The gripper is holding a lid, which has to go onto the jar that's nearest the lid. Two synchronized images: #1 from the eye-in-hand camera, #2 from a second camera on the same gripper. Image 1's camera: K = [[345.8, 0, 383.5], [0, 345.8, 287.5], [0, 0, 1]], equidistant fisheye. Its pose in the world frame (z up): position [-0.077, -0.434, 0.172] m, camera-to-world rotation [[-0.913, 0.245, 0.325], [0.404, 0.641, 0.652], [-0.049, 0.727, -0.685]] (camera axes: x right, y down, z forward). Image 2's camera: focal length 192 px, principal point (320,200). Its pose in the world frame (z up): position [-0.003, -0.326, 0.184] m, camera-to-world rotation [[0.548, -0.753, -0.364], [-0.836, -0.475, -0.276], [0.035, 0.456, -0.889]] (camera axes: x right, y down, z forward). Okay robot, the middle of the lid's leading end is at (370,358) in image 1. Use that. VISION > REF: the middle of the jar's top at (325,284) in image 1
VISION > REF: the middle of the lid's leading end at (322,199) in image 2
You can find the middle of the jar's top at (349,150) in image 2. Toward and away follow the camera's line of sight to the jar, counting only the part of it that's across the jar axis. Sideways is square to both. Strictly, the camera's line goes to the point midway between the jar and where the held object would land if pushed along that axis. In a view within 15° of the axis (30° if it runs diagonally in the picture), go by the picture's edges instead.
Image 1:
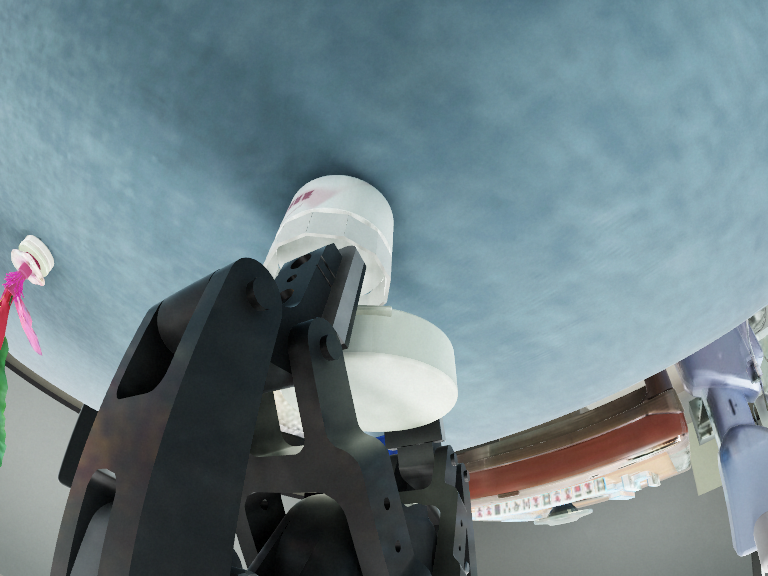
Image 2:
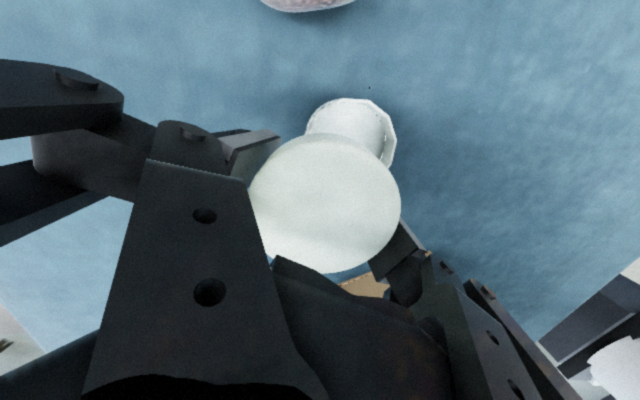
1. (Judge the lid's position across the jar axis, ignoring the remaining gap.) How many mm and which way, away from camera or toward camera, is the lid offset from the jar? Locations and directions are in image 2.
5.6 mm away from the camera.
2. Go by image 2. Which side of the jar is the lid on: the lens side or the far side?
the far side
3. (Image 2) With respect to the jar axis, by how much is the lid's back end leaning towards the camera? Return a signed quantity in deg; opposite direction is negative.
-1
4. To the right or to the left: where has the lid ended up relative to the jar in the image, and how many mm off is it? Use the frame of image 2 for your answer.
To the left, 20.0 mm
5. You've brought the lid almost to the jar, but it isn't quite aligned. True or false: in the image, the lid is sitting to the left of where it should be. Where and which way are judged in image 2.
True
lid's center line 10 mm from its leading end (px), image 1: (369,385)
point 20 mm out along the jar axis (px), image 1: (316,324)
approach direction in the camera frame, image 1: [0.05, -0.73, 0.68]
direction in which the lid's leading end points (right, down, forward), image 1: [0.03, -0.72, 0.69]
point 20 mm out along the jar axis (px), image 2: (357,160)
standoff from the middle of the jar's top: 33.9 mm
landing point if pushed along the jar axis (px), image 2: (319,172)
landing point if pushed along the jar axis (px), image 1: (377,283)
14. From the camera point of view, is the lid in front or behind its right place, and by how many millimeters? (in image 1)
In front, 5.1 mm
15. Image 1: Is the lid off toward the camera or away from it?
toward
